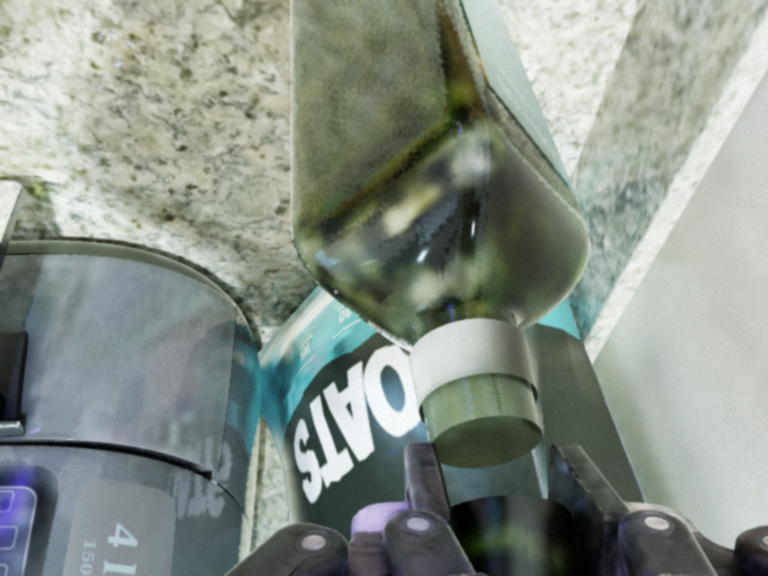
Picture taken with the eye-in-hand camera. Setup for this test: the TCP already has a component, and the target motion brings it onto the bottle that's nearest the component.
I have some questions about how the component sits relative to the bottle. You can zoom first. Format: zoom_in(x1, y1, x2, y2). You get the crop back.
zoom_in(360, 286, 650, 576)
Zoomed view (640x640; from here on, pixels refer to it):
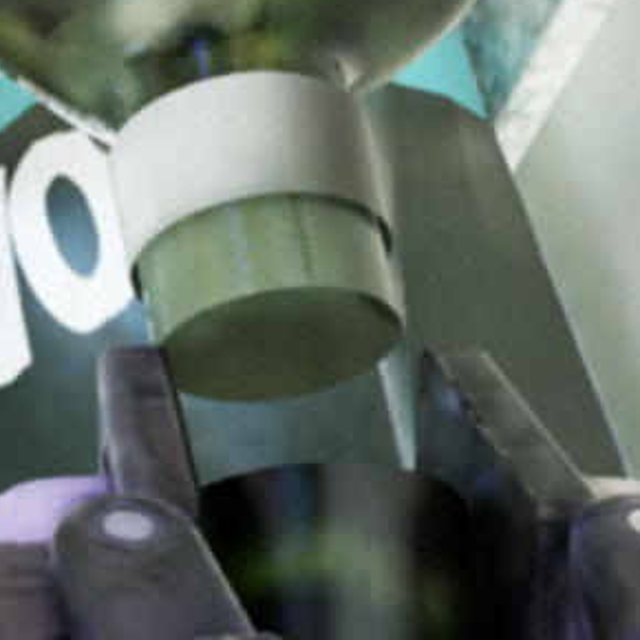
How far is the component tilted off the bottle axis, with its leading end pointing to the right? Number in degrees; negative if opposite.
5
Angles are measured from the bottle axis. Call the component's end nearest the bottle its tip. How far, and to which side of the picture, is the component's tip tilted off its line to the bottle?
5° to the right
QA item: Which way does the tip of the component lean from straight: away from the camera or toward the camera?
The tip leans 2° away from the camera.
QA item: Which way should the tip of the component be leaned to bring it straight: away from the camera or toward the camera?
The tip should be leaned 2° toward the camera.
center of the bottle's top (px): [278, 348]
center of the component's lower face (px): [313, 524]
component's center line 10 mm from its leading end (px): [325, 626]
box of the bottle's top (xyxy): [153, 287, 401, 403]
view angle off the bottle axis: 65 deg
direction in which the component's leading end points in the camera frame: [0.00, -0.76, 0.65]
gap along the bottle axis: 20 mm
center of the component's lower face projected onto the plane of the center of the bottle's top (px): [277, 347]
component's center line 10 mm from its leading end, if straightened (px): [334, 626]
